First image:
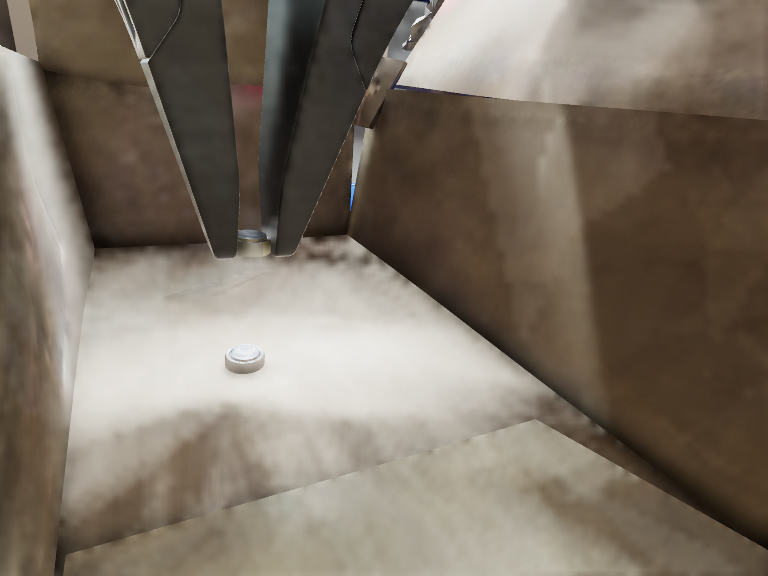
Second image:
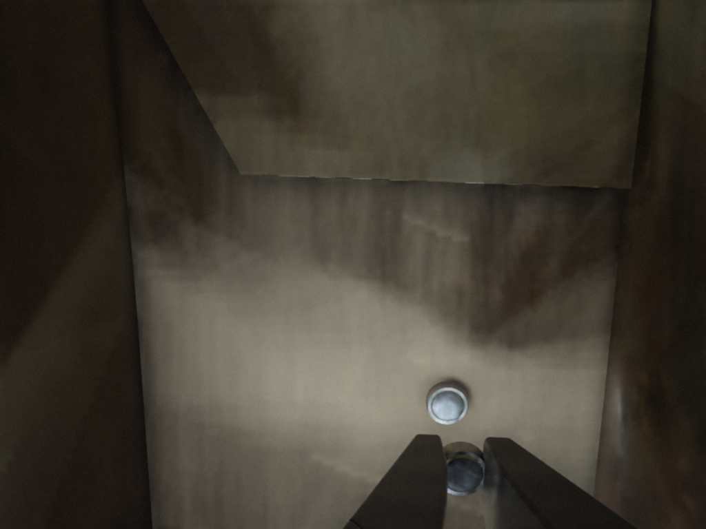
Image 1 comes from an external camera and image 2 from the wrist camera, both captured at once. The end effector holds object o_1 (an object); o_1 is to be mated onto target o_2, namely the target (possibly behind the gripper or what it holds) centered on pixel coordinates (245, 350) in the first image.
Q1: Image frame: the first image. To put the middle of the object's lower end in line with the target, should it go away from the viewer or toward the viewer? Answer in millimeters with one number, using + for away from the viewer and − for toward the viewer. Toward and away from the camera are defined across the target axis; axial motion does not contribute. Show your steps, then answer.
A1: The first image: leading end at [249, 250], target at [245, 350]
The second image: leading end at [460, 463], target at [448, 407]
Let g be the gap along the axis, d the offset away from the first image's camera, and s the offset to the right in the first image
s ≈ 0.9 mm
In the first image it looks 20.2 mm out along the axis: 0.85 g + 0.53 d = 20.2
In the second image it looks 9.4 mm out along the axis: 0.45 g + 0.8 d - 0.4 s = 9.4
Solving: g = 24.9 mm, d = -1.8 mm
=> +1.8
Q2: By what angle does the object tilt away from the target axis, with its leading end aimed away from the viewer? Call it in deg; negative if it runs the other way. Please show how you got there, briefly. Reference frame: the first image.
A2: If it were straight, the object would be seen about 70° from end-on
It's seen about 71° from end-on
Its tail end leans 71 - 70 = 1° away from the viewer, so its leading end points toward the viewer
=> -1
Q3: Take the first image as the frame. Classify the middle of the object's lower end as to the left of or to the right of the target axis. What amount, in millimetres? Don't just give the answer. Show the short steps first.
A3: Leading end at [249, 250], target at [245, 350]
Gap along the axis ≈ 24.8 mm
Pushed straight on, it lands at [249, 354]
Its miss has a component of 4.3 px to the right
Scale that way ≈ 4.62 px/mm
Offset = 4.3 / 4.62 = 0.9 mm
=> right, 0.9 mm
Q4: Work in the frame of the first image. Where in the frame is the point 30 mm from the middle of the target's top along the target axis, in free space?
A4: [245, 223]
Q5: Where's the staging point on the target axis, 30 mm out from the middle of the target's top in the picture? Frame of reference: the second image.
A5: [466, 491]
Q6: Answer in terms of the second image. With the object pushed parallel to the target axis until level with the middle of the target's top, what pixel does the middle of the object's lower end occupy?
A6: [445, 399]
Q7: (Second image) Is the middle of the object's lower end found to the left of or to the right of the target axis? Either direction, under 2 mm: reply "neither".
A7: neither
